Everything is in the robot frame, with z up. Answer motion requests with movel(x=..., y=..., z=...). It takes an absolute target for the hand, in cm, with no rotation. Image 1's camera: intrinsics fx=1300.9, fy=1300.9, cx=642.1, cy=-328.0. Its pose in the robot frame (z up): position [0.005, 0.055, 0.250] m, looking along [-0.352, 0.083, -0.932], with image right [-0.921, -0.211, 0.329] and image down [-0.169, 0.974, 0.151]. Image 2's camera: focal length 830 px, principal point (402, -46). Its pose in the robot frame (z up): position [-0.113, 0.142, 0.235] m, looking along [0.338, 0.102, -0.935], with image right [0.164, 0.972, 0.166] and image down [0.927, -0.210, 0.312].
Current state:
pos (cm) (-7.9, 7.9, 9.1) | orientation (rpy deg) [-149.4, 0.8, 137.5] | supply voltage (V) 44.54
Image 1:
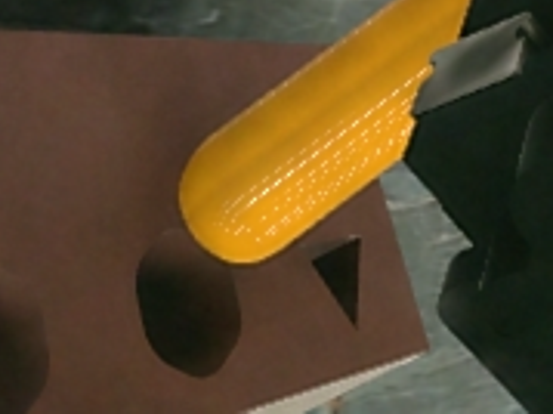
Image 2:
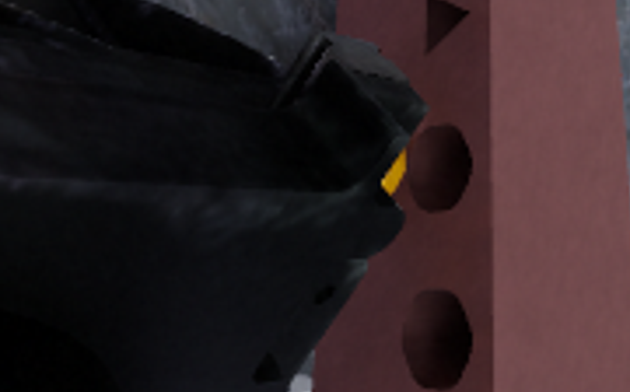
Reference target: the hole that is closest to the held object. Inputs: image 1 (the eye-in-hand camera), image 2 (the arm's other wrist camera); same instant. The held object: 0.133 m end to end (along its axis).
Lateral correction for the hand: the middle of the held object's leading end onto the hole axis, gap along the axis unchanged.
movel(x=-8.3, y=8.4, z=9.5)
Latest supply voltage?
44.54 V
